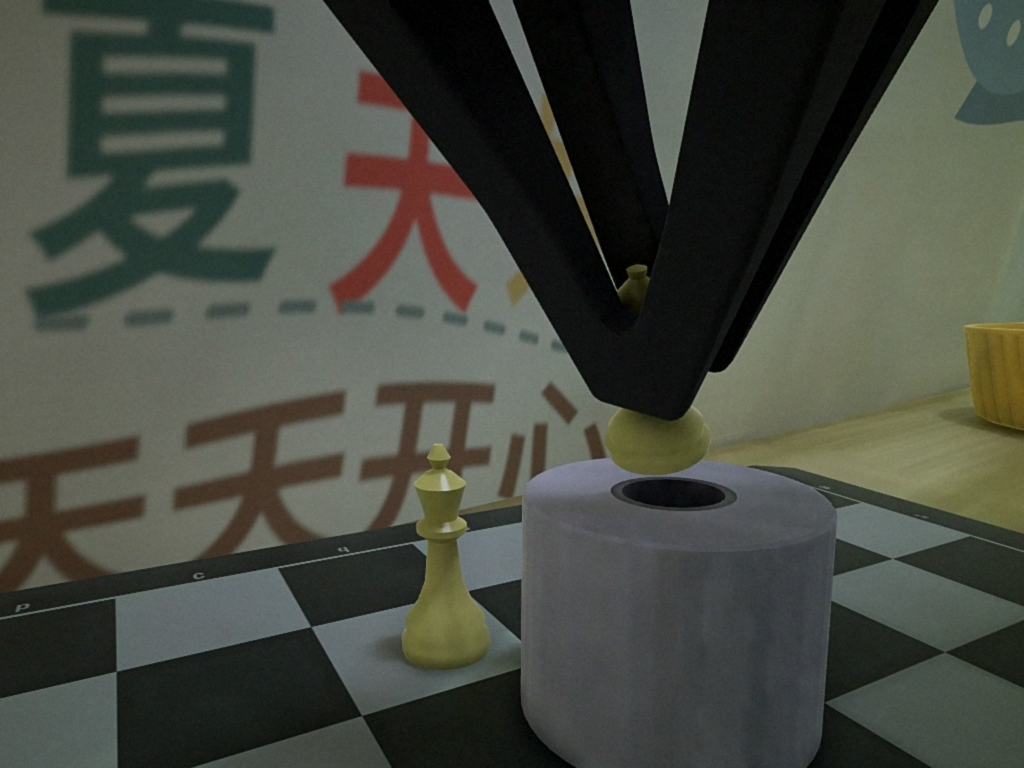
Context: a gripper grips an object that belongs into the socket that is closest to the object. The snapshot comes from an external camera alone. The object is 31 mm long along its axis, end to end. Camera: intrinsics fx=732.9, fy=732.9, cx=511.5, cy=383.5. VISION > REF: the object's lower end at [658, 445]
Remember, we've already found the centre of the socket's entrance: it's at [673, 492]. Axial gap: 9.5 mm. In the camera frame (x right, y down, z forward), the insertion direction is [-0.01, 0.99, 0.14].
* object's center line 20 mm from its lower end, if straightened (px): [662, 322]
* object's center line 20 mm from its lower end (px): [649, 336]
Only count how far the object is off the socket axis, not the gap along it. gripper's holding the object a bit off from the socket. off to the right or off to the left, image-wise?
to the left
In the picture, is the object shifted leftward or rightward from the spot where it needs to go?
It's shifted leftward.
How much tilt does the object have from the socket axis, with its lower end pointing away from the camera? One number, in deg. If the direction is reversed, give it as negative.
23.2
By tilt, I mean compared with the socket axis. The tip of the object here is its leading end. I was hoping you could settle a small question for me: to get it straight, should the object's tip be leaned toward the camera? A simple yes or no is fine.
Yes
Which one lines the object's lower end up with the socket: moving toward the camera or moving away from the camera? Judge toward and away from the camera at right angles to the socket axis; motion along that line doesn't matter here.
away
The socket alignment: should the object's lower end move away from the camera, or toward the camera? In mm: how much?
5.7 mm away
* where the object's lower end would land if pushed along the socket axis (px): [656, 501]
